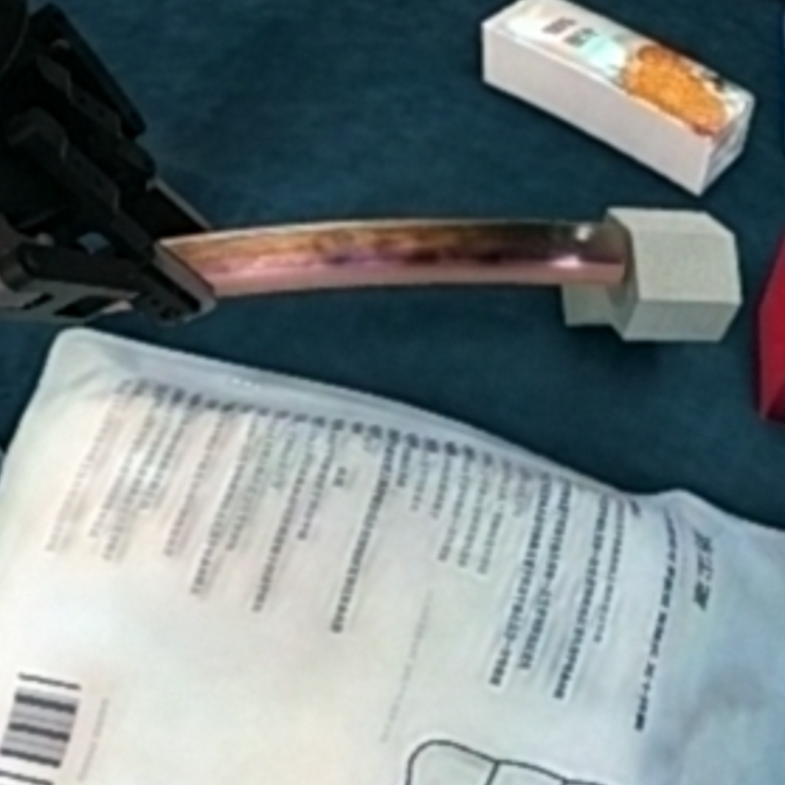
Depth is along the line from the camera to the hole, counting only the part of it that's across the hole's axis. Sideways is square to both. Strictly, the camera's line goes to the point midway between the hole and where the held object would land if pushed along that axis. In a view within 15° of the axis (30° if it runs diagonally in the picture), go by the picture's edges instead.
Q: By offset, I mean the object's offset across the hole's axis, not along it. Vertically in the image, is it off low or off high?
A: High
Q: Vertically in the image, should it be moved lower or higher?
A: Lower
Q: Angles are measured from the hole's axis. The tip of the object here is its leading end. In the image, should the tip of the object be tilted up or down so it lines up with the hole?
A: up
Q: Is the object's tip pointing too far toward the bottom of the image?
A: Yes
